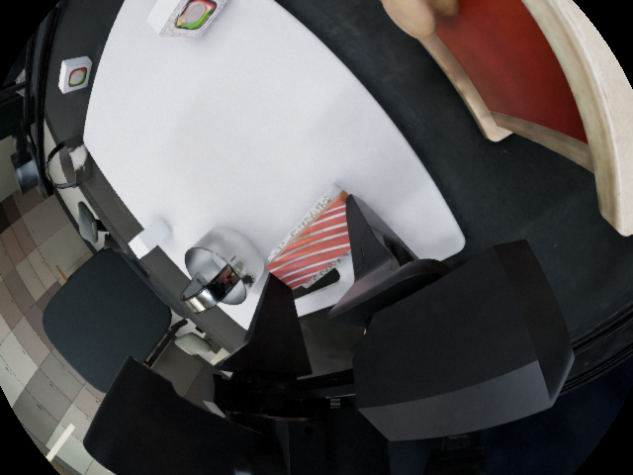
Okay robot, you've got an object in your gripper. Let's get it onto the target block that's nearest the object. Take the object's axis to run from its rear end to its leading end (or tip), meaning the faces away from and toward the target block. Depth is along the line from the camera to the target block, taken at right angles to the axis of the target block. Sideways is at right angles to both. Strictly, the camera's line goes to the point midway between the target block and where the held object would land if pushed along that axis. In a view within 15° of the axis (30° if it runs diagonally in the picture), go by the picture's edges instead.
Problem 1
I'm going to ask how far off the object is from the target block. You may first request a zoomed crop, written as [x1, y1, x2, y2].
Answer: [230, 130, 420, 320]
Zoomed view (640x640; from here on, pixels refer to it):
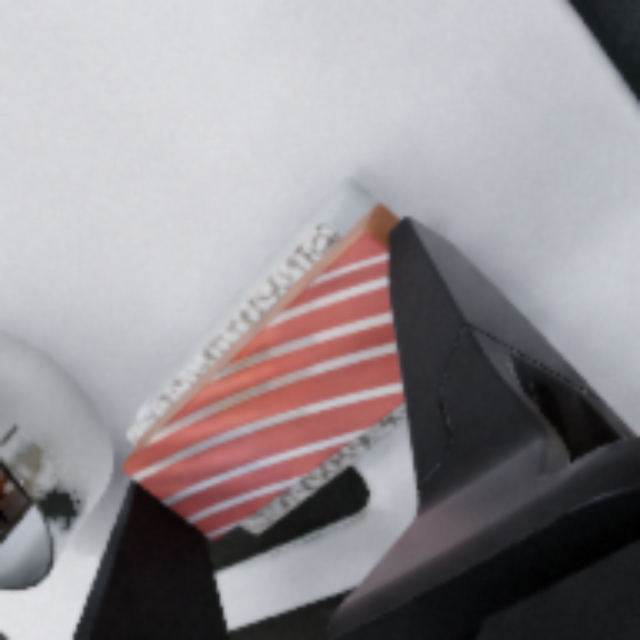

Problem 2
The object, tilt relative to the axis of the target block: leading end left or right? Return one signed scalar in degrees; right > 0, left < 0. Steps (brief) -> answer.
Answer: Leading end at (294, 377)
10 mm back along its center line: (279, 411)
If it were straight, that would be at (277, 409)
The difference has a component of 1.9 px right
At about 5.85 px/mm, that's 1.9 / 5.85 = 0.3 mm
Its rear end leans asin(0.3 / 10) = 2° that way, so its leading end points left
Answer: -2

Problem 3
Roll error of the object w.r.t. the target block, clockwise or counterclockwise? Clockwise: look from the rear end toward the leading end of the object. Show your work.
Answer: Across its leading end, its midline runs from (241, 333) to (345, 418)
Matched to the target block, that would run from (240, 334) to (346, 417)
So it's rolled about 2° clockwise
Answer: Clockwise

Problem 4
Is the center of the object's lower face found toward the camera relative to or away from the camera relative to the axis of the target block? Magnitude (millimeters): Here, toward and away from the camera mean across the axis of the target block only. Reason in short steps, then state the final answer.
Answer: Leading end at (294, 377), target block at (282, 403)
Gap along the axis ≈ 2.5 mm
Pushed straight on, it lands at (298, 369)
Its miss has a component of 37.8 px toward the camera
Scale that way ≈ 4.16 px/mm
Offset = 37.8 / 4.16 = 9.1 mm
Answer: 9.1 mm toward

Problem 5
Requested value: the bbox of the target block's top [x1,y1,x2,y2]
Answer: [121, 214, 486, 540]
